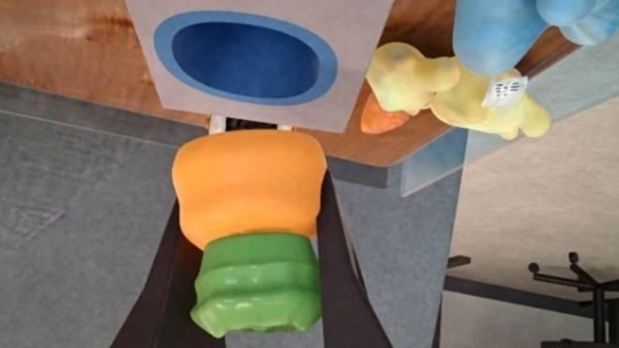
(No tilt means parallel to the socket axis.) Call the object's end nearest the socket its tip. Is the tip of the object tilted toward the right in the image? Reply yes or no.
no
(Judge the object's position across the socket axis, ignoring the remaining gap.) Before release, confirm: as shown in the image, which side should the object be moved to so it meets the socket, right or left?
Left
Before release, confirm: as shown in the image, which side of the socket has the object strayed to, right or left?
Right
